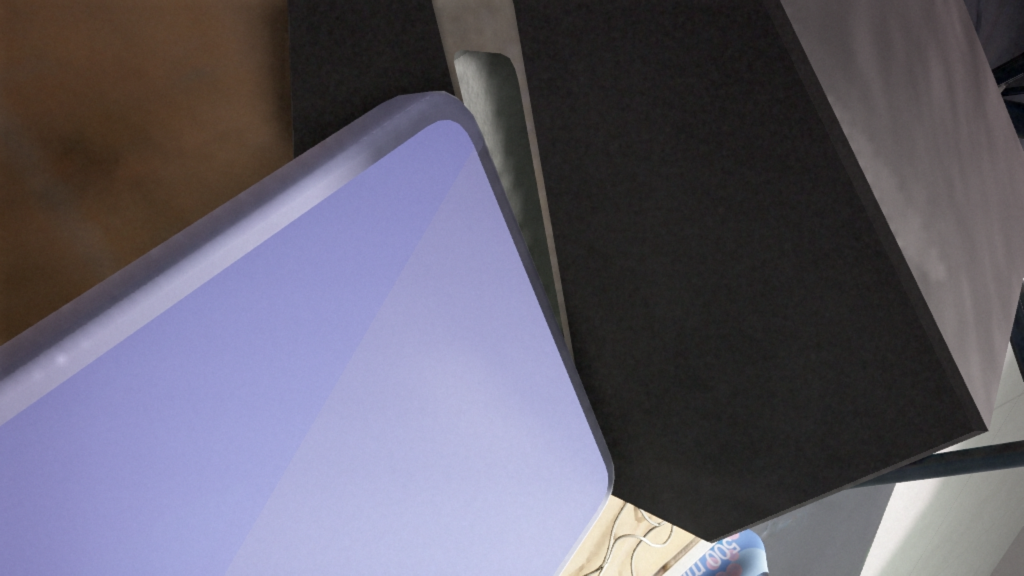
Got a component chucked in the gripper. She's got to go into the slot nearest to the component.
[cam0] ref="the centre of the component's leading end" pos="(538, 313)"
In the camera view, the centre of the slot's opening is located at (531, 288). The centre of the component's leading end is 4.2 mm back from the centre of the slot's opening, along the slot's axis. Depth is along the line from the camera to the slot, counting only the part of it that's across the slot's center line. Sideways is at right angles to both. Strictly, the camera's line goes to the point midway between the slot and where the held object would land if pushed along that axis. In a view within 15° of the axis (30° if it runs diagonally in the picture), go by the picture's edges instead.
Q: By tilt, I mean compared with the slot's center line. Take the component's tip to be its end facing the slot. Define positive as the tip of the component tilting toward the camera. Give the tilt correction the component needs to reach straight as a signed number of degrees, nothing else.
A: -2
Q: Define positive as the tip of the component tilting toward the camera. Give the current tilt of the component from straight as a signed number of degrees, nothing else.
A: 2
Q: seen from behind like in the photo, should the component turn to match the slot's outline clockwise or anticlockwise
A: clockwise
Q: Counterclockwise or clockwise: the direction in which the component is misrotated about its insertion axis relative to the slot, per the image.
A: counterclockwise
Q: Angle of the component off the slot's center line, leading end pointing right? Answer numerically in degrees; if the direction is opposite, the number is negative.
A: 1
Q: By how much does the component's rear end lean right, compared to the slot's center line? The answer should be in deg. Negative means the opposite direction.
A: -1
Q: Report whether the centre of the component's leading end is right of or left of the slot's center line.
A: Right
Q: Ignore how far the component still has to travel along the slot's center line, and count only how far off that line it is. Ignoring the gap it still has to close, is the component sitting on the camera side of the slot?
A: Yes
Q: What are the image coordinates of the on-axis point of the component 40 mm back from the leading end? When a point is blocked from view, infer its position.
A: (331, 536)
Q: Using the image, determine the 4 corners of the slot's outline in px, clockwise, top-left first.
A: (450, 48), (513, 54), (583, 445), (541, 426)
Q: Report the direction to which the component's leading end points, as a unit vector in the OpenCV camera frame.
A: [0.60, -0.60, 0.53]
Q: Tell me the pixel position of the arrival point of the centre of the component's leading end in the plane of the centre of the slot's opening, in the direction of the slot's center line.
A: (553, 296)
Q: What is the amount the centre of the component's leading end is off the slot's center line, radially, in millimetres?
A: 4.1 mm
